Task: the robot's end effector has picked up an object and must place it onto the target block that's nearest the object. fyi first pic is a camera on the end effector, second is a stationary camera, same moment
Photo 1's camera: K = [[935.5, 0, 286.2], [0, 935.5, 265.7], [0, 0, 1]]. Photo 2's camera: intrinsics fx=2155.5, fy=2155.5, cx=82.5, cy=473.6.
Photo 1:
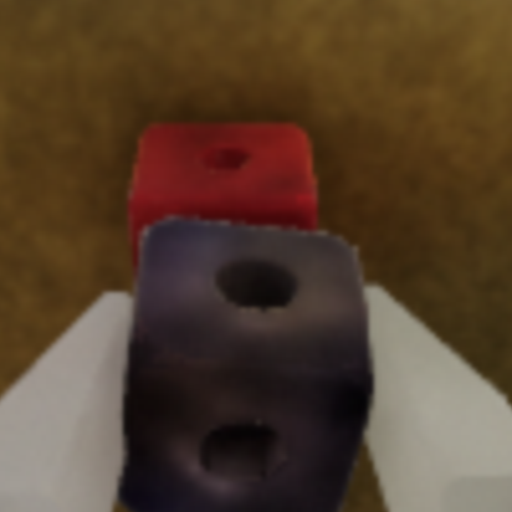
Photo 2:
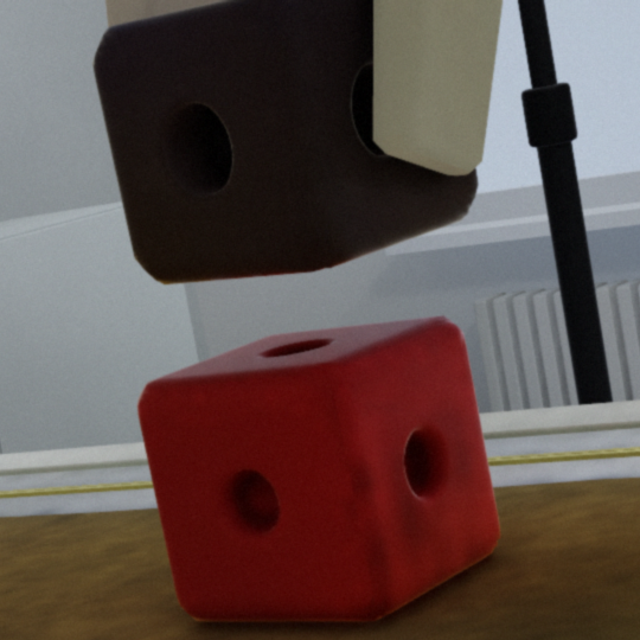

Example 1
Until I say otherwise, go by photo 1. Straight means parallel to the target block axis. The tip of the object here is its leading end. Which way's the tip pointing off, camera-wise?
Toward the camera.

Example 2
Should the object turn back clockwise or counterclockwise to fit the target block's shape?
counterclockwise

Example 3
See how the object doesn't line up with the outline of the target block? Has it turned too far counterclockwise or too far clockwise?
clockwise

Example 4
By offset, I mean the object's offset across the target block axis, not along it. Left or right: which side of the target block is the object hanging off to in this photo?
right

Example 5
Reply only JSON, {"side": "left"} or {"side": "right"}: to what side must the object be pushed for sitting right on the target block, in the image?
{"side": "left"}

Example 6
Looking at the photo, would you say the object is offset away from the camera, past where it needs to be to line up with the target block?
No

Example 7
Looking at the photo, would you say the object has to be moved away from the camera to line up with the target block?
Yes

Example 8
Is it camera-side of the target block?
Yes.

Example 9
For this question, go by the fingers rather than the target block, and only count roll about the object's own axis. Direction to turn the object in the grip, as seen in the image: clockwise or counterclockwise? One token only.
counterclockwise

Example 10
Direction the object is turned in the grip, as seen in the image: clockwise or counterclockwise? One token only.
clockwise
